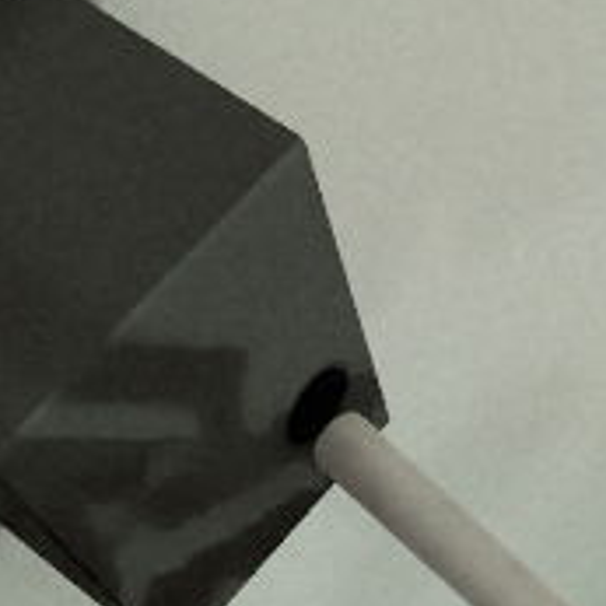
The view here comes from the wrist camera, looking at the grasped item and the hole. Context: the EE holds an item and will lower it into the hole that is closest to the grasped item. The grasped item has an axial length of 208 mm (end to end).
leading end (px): [338, 439]
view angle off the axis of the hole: 64 degrees
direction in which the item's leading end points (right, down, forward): [-0.67, -0.61, 0.42]
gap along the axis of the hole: 5 mm
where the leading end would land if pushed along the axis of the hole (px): [306, 416]
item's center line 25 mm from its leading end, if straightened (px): [510, 562]

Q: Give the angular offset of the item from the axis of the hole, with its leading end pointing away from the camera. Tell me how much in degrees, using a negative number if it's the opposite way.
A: 7

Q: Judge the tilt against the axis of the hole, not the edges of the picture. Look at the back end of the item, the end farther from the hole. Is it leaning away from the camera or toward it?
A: Toward it
